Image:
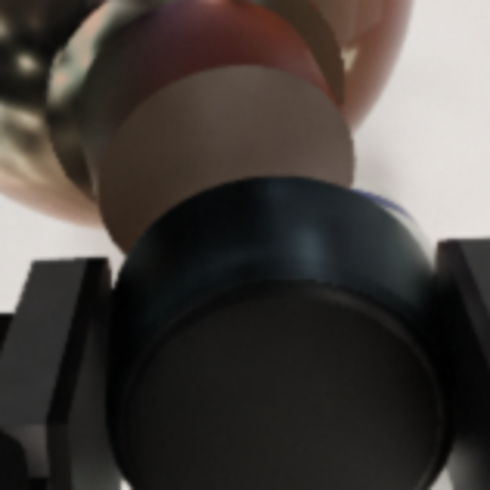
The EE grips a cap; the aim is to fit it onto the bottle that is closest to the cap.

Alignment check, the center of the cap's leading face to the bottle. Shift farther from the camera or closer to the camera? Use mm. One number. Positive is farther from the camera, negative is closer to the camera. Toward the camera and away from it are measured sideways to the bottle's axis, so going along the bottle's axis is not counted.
-9
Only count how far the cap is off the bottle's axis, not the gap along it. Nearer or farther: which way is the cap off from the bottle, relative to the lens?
Farther
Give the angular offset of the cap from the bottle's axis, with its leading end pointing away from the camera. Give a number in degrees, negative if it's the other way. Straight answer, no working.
7
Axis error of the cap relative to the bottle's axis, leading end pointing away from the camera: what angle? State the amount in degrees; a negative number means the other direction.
7
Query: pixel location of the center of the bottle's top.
(228, 180)
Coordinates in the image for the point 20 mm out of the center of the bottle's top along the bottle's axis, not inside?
(277, 308)
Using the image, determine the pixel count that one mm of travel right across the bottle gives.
10.6
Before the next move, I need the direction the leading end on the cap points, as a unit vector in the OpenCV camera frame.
[-0.01, -0.43, 0.90]
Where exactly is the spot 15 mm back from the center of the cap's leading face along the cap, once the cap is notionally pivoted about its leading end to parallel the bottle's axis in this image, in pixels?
(315, 426)
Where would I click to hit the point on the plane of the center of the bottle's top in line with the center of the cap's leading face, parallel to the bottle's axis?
(250, 255)
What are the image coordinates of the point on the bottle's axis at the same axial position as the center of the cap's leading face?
(251, 242)
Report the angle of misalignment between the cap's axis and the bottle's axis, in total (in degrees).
12°
